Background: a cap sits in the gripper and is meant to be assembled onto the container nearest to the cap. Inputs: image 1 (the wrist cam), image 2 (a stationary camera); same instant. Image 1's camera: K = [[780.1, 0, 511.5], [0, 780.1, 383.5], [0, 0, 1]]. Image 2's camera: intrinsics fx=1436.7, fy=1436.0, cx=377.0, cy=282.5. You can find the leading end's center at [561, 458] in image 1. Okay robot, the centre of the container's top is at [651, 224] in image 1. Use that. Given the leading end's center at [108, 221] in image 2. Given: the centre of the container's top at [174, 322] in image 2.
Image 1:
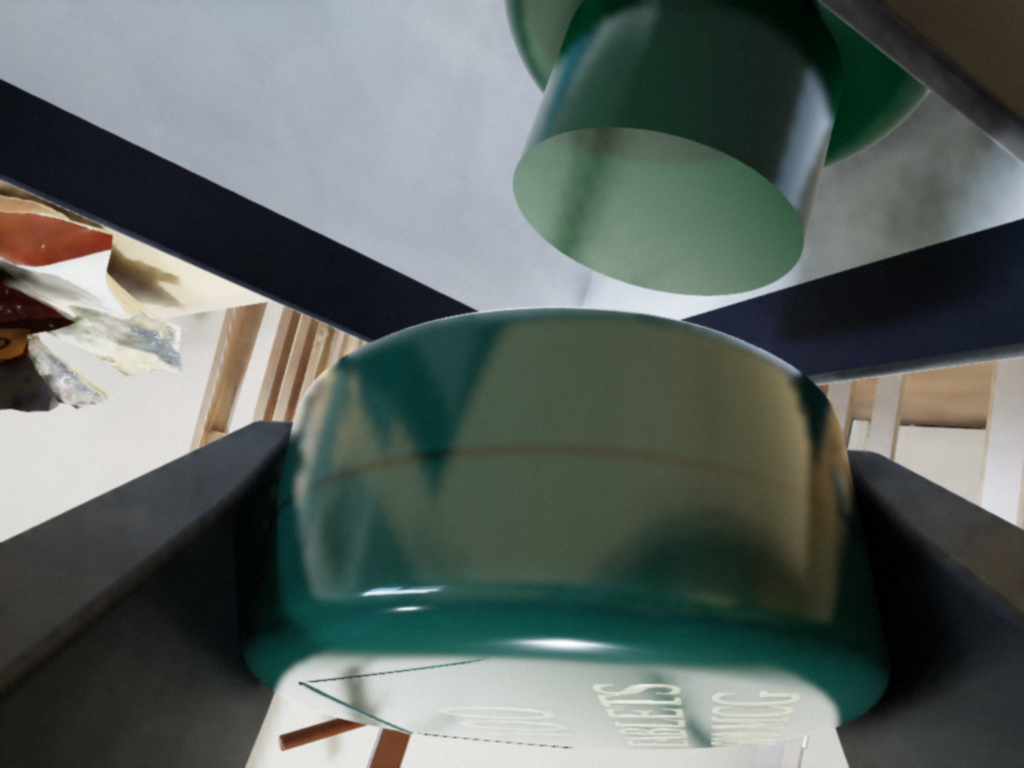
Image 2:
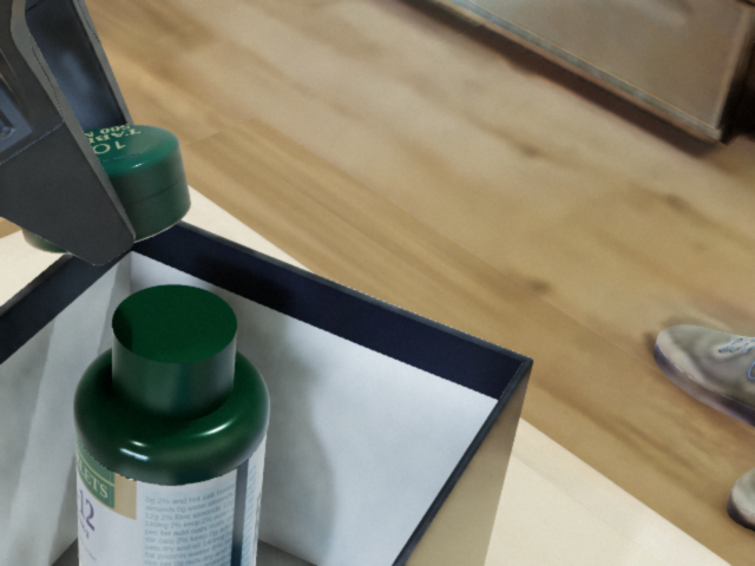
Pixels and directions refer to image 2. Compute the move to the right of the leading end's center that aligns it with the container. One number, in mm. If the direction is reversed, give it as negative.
16.1
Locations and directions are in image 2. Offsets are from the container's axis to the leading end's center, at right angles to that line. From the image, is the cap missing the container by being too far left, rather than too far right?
Yes
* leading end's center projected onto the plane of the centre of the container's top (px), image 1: [666, 129]
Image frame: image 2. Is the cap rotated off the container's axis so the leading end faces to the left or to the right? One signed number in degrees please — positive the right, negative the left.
13
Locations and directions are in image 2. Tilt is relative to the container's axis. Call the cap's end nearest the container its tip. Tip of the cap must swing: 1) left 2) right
1
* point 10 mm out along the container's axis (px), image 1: [625, 307]
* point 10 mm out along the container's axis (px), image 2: [175, 291]
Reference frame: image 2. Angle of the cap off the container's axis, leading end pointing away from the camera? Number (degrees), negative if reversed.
-17
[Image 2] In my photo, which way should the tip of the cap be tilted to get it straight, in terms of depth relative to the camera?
Away from the camera
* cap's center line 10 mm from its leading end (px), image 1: [558, 589]
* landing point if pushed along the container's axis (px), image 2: [109, 321]
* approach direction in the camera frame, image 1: [0.31, -0.91, 0.27]
